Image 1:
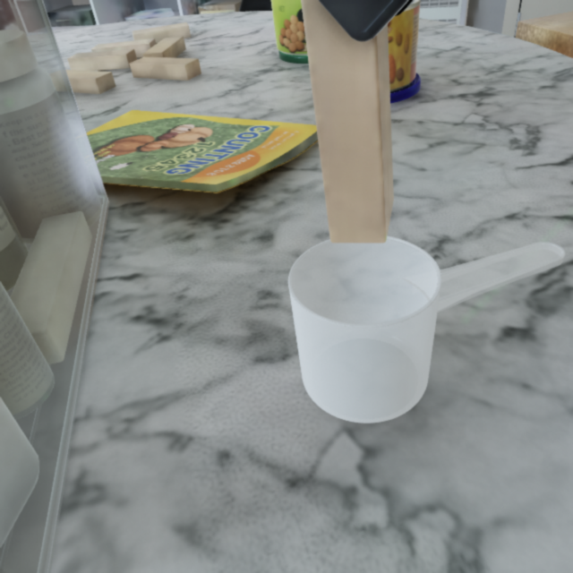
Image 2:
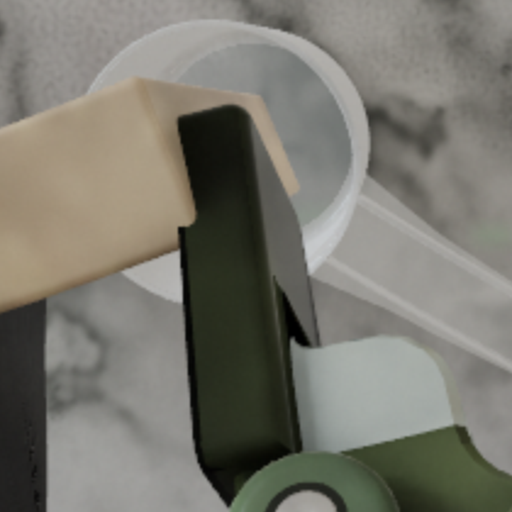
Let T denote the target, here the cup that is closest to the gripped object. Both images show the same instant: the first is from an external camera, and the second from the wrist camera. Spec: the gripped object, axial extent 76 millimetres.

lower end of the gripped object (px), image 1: (363, 221)
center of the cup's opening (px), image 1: (363, 274)
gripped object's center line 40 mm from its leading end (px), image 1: (353, 79)
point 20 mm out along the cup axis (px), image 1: (362, 218)
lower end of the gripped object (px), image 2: (202, 173)
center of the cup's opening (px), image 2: (211, 165)
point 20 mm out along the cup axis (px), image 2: (187, 179)
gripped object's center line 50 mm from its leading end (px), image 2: (115, 191)
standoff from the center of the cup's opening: 18.0 mm
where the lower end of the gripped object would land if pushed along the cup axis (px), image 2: (222, 161)
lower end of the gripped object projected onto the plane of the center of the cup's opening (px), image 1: (364, 270)
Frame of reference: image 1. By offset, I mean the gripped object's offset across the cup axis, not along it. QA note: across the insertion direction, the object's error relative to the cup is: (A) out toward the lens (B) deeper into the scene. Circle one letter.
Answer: B
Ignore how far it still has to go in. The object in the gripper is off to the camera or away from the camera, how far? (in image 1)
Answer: Away from the camera, 1.8 mm.
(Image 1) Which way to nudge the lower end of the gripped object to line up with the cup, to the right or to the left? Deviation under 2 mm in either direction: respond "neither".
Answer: neither
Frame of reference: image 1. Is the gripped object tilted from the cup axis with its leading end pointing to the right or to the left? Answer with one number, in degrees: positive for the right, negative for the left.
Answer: 3
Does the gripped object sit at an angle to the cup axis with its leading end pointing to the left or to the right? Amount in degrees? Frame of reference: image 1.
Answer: right, 3°
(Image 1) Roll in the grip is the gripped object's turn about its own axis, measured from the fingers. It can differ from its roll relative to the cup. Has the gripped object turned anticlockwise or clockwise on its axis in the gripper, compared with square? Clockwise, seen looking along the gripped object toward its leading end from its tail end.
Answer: anticlockwise
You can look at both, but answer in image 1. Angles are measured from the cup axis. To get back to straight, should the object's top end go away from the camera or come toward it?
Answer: Toward
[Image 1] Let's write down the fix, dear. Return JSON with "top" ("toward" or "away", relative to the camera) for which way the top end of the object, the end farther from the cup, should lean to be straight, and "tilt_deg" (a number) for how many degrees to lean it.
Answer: {"top": "toward", "tilt_deg": 2}
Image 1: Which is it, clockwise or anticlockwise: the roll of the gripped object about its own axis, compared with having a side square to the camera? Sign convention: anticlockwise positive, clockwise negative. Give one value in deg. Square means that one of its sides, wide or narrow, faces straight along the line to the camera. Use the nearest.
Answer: -10
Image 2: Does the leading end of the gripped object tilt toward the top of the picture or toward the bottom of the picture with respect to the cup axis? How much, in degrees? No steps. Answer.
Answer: down, 4°
